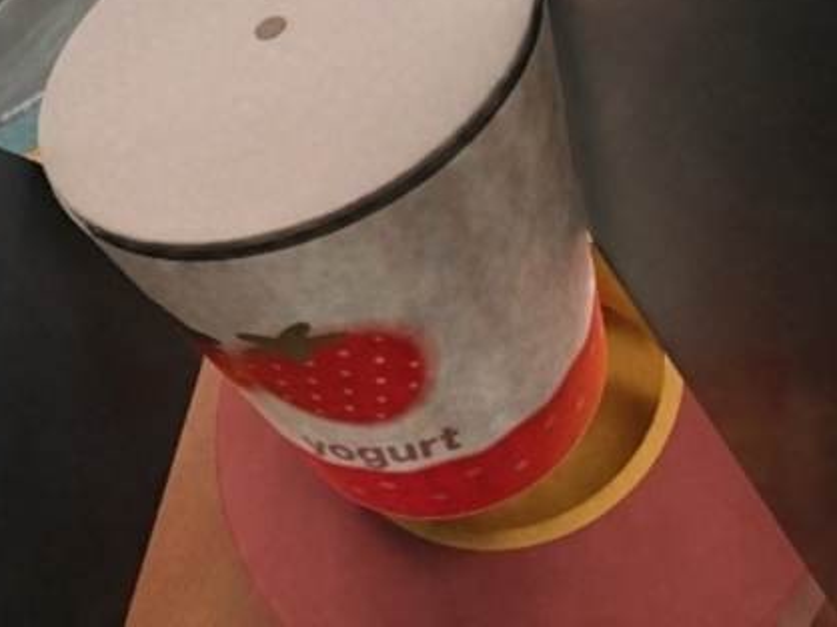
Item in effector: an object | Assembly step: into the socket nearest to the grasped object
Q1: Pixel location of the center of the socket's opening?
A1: [490, 362]
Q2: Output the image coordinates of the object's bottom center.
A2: [440, 360]
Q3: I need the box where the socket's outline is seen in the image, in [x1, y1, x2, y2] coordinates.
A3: [341, 224, 664, 530]
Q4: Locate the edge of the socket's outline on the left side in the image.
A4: [340, 389]
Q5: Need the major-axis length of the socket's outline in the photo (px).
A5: 332
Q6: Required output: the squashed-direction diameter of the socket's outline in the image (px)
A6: 296
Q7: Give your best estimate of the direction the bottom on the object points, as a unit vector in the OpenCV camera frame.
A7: [0.31, 0.57, 0.76]
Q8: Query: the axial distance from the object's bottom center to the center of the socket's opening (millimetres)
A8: 7.9
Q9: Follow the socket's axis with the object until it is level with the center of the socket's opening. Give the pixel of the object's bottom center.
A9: [457, 382]
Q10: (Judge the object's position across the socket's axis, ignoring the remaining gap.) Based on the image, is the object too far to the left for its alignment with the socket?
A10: Yes
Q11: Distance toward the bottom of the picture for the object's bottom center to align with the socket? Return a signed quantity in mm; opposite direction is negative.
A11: -2.2
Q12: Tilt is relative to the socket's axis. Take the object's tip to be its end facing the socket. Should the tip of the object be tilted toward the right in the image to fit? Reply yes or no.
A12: yes
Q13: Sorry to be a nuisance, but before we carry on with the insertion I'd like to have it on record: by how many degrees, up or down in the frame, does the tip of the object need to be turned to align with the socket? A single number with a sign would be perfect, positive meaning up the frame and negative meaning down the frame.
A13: +1.8°
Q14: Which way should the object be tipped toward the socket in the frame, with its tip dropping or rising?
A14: rising
